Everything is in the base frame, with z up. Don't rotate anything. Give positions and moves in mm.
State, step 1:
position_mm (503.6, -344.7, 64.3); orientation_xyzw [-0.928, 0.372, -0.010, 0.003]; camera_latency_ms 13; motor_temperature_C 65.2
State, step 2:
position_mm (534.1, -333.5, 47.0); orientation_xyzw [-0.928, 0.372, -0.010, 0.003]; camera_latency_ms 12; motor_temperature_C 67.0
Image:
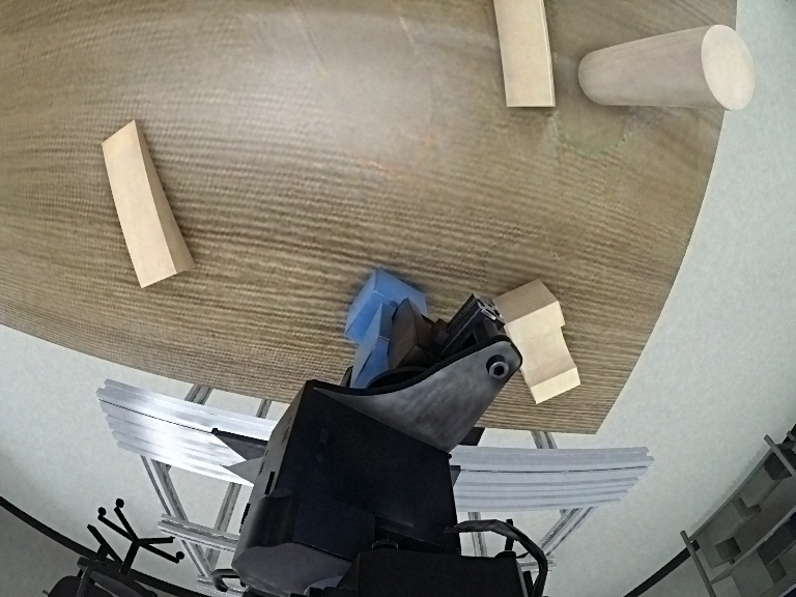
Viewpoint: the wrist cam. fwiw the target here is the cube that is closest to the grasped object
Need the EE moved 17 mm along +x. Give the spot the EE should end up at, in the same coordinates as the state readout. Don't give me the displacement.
(551.1, -333.5, 47.0)
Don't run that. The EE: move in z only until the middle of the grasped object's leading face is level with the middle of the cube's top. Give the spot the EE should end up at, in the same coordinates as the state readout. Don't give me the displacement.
(534.1, -333.5, 36.3)
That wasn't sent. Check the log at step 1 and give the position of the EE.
(503.6, -344.7, 64.3)
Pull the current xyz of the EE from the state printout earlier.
(534.1, -333.5, 47.0)
